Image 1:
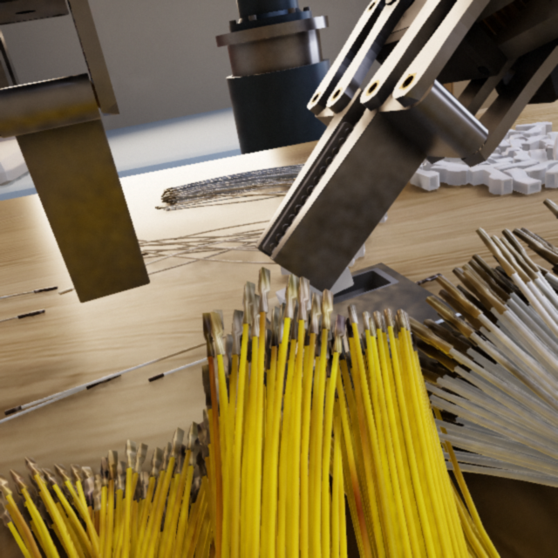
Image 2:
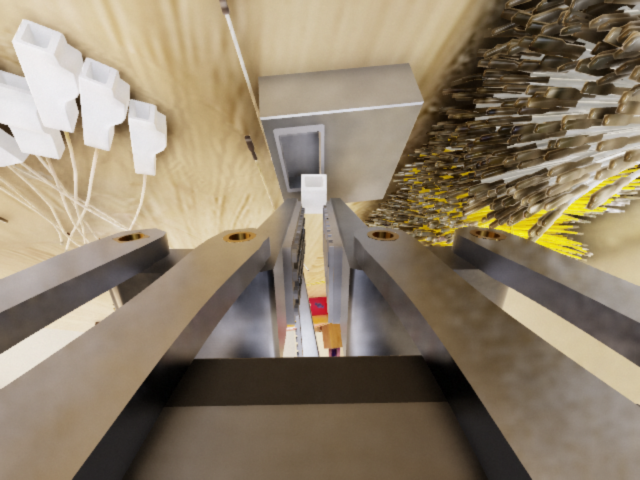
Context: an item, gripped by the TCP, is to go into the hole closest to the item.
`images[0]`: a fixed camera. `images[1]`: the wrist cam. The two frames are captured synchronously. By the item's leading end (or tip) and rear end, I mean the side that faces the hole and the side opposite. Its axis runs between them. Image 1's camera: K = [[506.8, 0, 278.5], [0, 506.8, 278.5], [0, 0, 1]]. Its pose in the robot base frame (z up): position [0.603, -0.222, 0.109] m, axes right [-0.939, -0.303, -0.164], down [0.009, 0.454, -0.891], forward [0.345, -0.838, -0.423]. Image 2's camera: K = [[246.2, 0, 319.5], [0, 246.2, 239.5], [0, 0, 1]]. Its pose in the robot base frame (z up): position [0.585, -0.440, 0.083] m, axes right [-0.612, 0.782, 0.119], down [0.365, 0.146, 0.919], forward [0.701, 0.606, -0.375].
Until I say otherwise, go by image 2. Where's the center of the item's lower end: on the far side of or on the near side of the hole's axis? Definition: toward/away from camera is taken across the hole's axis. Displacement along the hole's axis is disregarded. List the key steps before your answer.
Image 2: leading end at (313, 188), hole at (302, 164)
Image 1: leading end at (317, 296), hole at (346, 288)
Let g be the gap along the axis, d the offset away from image 2's camera, and s the offset to the right in image 2
s ≈ 3.2 mm
In image 2 it looks 10.7 mm out along the axis: 0.77 g + 0.64 d - 0.01 s = 10.7
In image 1 it looks -1.7 mm out along the axis: 0.89 g - 0.2 d - 0.41 s = -1.7
Solving: g = 2.6 mm, d = 13.6 mm
Answer: far side
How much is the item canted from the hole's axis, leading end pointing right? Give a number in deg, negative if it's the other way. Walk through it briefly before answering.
Leading end at (313, 188)
10 mm back along its center line: (313, 210)
If it were straight, that would be at (316, 208)
The difference has a component of 2.6 px left
At about 2.35 px/mm, that's 2.6 / 2.35 = 1.1 mm
Its rear end leans asin(1.1 / 10) = 6° that way, so its leading end points right
Answer: 6
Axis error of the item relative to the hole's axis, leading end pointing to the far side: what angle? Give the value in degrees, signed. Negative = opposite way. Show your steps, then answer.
If it were straight, the item would be seen about 56° from end-on
It's seen about 65° from end-on
Its rear end leans 65 - 56 = 9° to the far side, so its leading end points to the near side
Answer: -9
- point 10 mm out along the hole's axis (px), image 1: (343, 264)
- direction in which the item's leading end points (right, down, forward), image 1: [0.33, 0.87, 0.36]
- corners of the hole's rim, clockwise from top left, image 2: (278, 135), (320, 131), (321, 185), (289, 188)
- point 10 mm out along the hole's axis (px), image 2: (305, 185)
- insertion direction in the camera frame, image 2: [-0.12, -0.92, 0.38]
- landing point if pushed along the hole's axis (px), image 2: (313, 183)
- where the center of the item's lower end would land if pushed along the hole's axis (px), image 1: (318, 302)
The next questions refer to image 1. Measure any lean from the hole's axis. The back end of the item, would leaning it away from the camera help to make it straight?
No
